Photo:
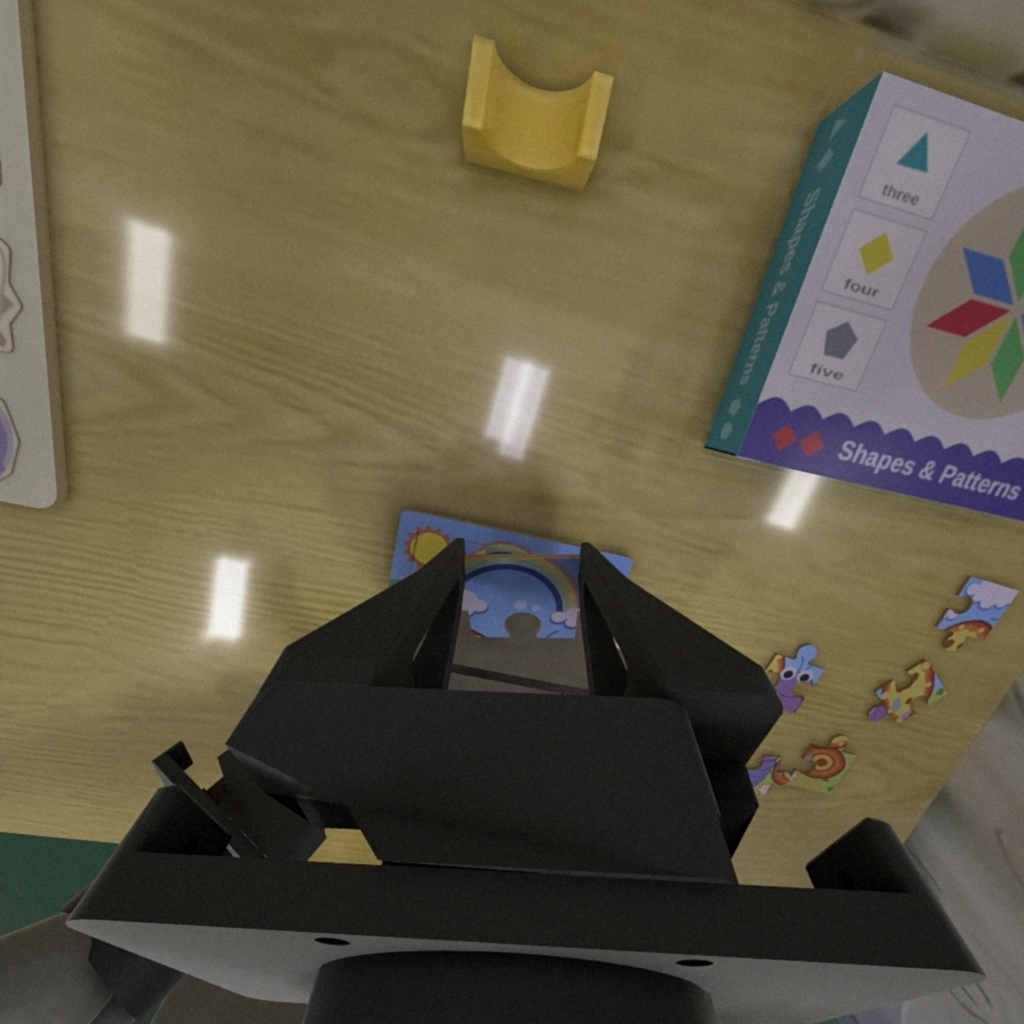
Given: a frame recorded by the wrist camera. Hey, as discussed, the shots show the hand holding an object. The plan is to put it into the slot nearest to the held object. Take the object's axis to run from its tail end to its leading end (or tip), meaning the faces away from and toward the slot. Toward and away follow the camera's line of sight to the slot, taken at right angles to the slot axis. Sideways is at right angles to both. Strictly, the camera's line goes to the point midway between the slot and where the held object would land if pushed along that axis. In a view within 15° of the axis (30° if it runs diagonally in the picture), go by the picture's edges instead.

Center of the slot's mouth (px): [518, 680]
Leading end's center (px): [523, 635]
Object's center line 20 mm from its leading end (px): [522, 601]
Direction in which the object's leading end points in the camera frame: [0.03, 0.84, 0.55]
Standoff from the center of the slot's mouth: 26.0 mm
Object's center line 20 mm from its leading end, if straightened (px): [537, 602]

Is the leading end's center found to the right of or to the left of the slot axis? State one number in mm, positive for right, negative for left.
-5.8

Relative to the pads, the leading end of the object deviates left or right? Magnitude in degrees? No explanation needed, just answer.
2 degrees right

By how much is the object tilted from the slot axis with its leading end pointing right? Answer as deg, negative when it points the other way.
+15

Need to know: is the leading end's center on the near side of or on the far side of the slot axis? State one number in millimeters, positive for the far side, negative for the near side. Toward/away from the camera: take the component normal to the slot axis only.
+1.3

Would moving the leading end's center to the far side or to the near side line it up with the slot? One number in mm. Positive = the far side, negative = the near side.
-1.3
